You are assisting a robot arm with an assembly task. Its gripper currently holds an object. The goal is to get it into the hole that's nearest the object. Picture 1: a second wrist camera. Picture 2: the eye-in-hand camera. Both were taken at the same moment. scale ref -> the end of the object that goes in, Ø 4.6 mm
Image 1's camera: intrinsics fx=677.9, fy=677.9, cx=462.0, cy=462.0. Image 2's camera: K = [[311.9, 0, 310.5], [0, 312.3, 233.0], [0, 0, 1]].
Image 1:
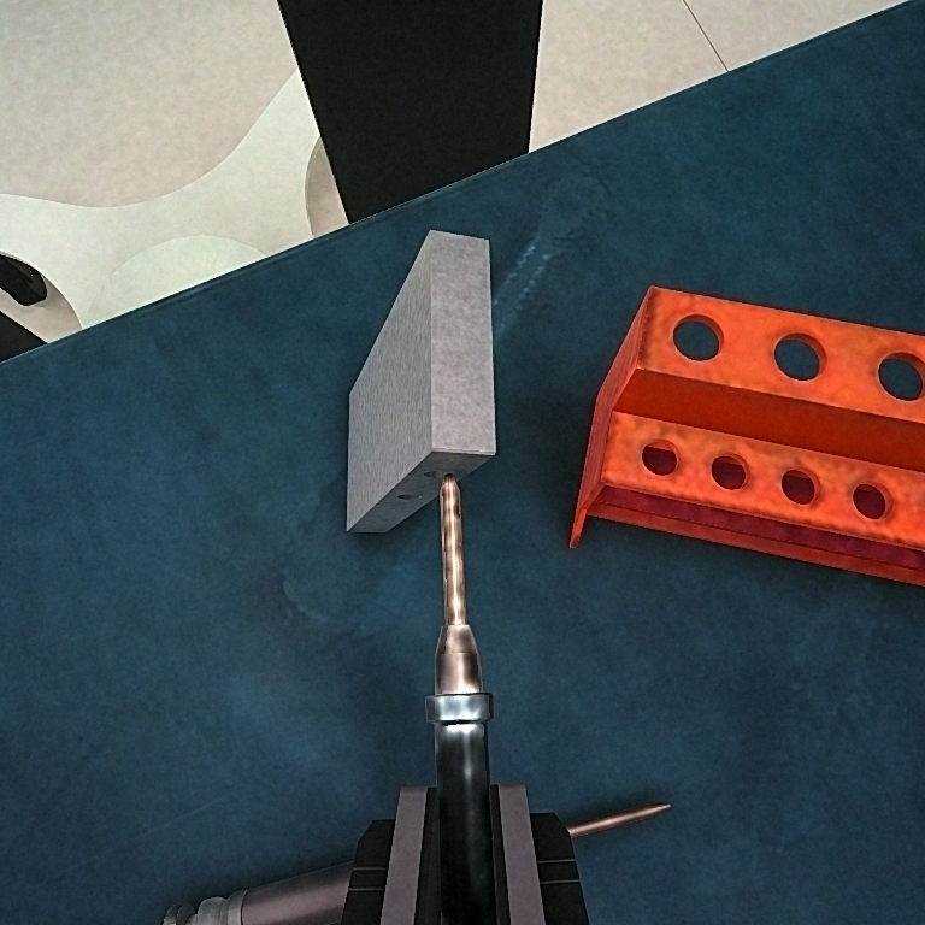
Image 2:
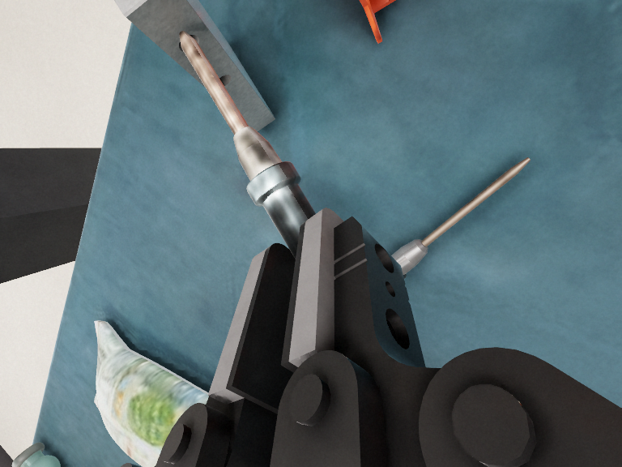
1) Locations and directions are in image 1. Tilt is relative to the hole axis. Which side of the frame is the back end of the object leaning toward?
Right

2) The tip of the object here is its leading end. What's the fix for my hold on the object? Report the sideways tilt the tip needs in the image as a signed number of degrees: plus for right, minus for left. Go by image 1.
1.7°

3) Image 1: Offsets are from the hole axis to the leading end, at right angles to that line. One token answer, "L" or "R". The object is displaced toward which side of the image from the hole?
R

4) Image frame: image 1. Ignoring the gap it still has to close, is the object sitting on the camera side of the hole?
Yes

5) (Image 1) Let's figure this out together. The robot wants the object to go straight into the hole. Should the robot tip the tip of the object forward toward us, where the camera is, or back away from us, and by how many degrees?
Forward toward us, 5.2 degrees.

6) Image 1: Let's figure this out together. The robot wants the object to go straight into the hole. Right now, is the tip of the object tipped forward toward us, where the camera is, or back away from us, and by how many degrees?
Back away from us, 5.2 degrees.

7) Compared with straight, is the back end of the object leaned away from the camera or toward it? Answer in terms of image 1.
Toward the camera
